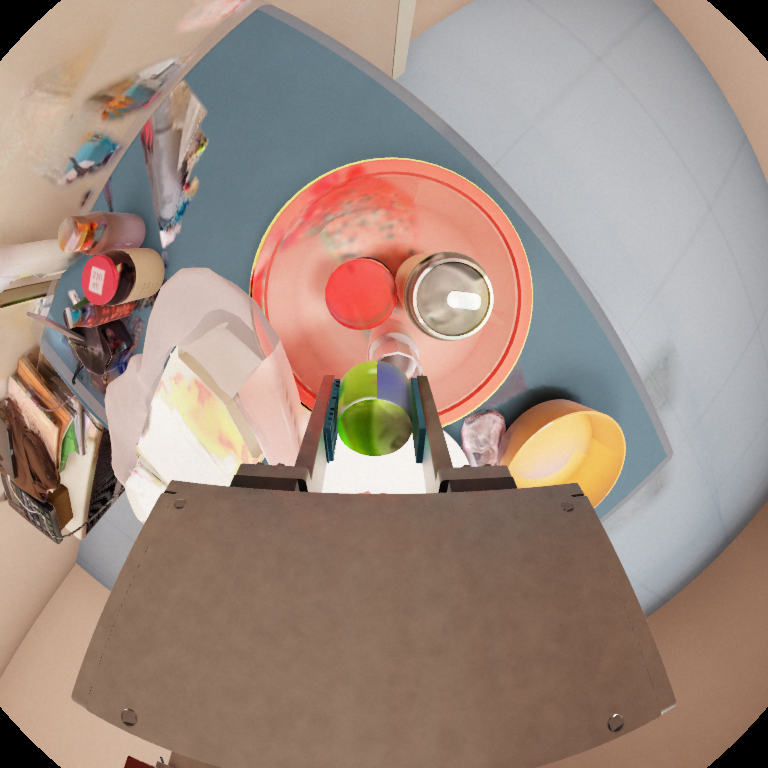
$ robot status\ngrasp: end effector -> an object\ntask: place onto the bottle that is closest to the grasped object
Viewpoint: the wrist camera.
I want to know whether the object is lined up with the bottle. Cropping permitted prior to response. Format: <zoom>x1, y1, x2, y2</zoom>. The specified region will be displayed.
<zoom>280, 300, 450, 470</zoom>
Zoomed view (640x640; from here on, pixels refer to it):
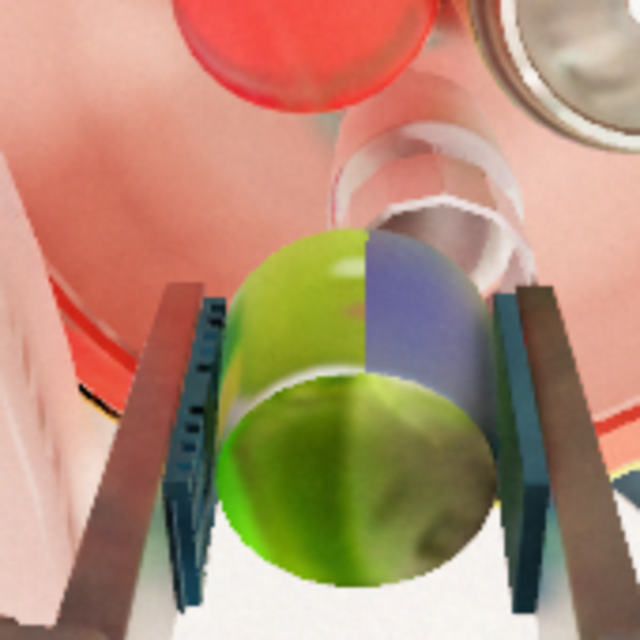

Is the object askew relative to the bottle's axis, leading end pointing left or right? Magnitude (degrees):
right, 0.8 degrees

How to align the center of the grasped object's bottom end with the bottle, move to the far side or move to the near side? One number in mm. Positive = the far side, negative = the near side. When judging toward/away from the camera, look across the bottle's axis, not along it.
0.9

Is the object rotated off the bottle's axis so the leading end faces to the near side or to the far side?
near side

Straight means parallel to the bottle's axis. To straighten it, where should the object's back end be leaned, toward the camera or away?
It should be leaned toward the camera.

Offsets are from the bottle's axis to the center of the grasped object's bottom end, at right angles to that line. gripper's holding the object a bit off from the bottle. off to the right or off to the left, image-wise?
to the left

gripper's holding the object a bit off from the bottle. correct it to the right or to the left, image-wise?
to the right
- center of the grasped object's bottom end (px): x=358, y=344
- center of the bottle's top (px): x=437, y=296
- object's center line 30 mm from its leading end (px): x=356, y=470
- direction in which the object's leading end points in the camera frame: [-0.01, -0.53, 0.85]
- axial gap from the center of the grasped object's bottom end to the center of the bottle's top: 21.6 mm
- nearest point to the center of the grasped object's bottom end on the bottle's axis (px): x=444, y=344
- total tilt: 11.7 degrees
